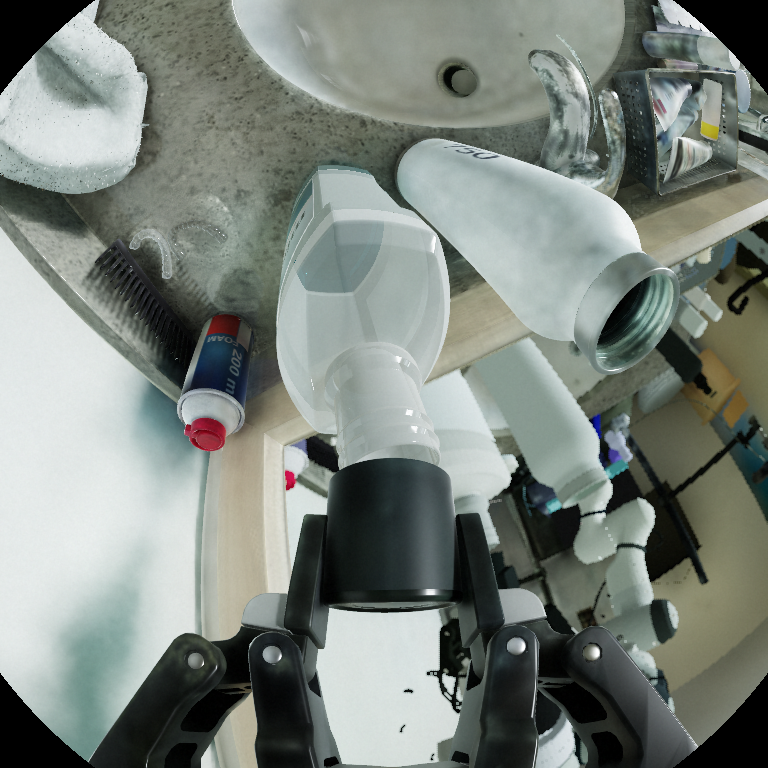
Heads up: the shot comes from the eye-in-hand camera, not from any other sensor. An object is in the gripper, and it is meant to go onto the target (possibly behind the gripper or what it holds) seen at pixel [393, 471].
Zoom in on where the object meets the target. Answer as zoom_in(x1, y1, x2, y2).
zoom_in(190, 380, 490, 680)
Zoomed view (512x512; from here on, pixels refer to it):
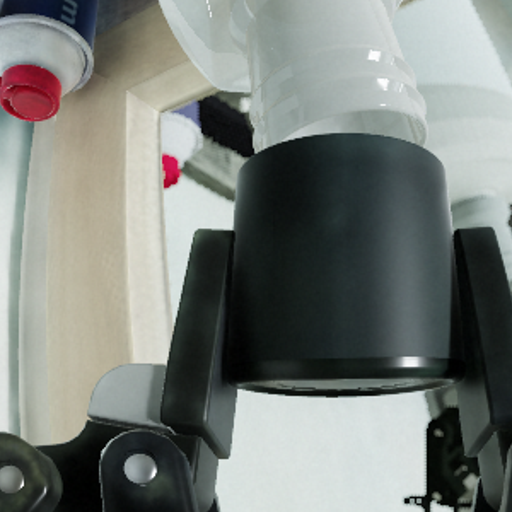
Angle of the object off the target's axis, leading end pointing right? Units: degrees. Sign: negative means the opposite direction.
11
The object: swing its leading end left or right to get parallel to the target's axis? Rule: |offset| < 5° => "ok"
Left
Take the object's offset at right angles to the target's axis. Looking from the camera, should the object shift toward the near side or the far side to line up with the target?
Near side
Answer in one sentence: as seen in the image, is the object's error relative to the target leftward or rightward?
Its error is leftward.
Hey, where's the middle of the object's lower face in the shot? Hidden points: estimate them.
x=341, y=183
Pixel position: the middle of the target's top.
x=346, y=156
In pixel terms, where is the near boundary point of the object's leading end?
x=327, y=131
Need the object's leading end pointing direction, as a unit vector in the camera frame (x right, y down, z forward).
[-0.01, -0.72, 0.69]
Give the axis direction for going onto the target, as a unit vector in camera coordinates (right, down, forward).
[-0.20, -0.70, 0.68]
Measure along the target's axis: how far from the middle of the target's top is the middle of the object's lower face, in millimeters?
4.8 mm
